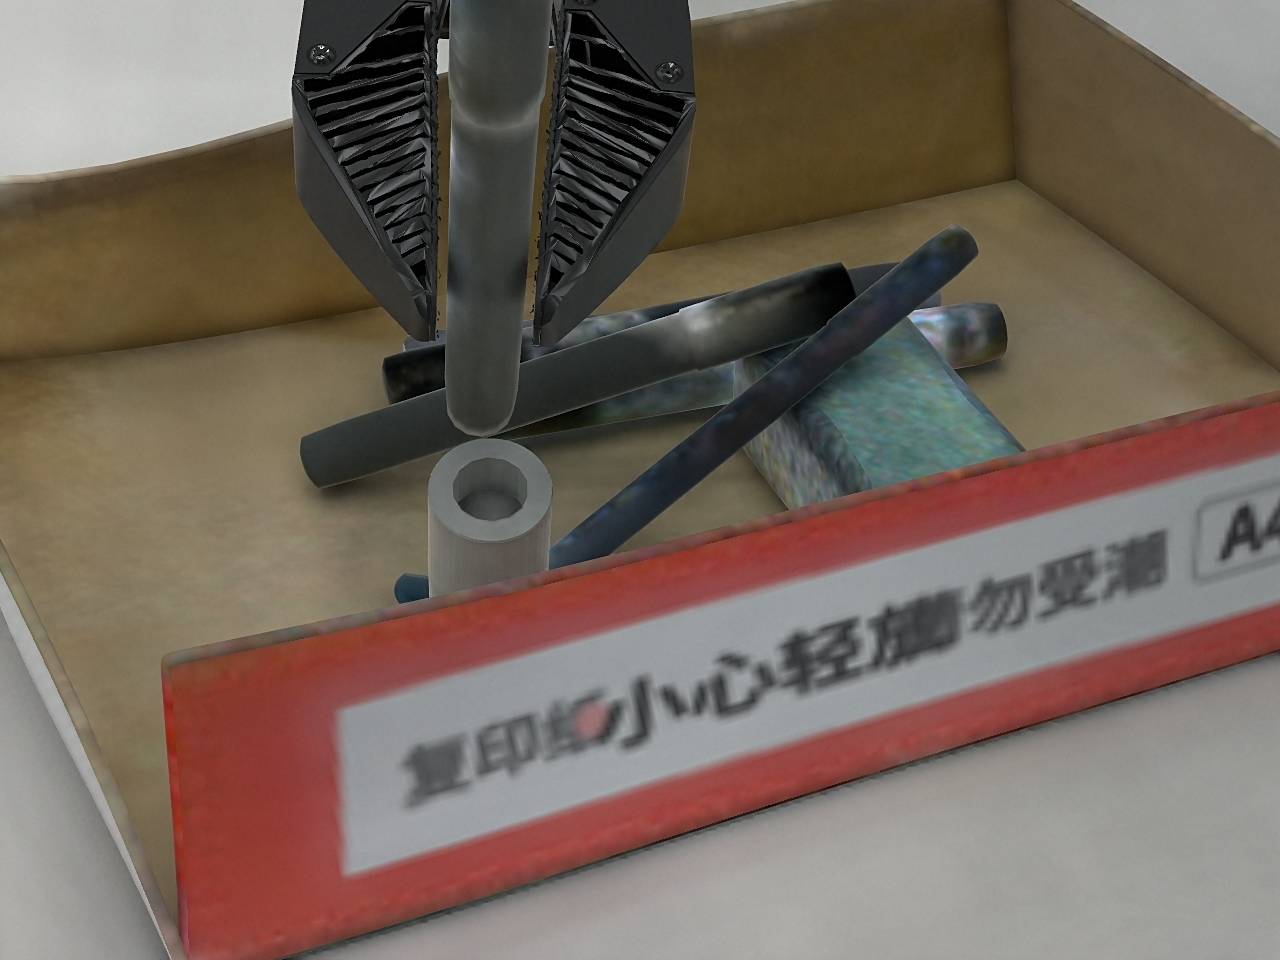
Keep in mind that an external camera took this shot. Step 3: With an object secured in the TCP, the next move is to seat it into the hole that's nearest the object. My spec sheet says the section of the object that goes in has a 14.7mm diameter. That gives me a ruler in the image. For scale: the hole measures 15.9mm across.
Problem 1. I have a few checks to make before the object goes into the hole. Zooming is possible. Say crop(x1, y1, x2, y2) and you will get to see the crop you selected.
crop(290, 180, 720, 610)
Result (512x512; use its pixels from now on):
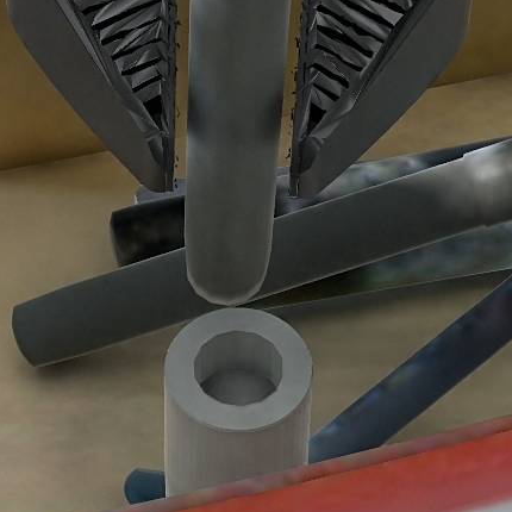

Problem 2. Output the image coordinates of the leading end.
[226, 273]

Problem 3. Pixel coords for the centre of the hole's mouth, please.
[238, 367]

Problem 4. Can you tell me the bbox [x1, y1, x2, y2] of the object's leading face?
[187, 238, 264, 309]

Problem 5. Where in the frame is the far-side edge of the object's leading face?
[227, 237]

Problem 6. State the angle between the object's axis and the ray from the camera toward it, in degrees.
25.7 deg

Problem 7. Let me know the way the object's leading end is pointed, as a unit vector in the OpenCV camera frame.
[-0.07, 0.41, 0.91]

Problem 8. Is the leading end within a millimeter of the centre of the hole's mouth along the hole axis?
no

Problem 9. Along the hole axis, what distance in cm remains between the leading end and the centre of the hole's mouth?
1.96 cm

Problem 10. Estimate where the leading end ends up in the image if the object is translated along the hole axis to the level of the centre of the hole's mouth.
[224, 337]

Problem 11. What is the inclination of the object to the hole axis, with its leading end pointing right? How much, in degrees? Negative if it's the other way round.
-0.7

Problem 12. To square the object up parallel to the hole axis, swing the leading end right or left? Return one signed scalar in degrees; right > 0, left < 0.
0.7

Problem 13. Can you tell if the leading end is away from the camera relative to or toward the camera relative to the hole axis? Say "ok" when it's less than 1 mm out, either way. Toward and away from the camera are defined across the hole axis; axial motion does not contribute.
away

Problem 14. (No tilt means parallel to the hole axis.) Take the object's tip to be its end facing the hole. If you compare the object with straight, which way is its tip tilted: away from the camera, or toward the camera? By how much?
Away from the camera, 9.3 degrees

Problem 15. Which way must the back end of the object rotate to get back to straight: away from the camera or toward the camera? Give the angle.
Away from the camera, 9.3°

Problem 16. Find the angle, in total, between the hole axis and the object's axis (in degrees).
9.4 deg
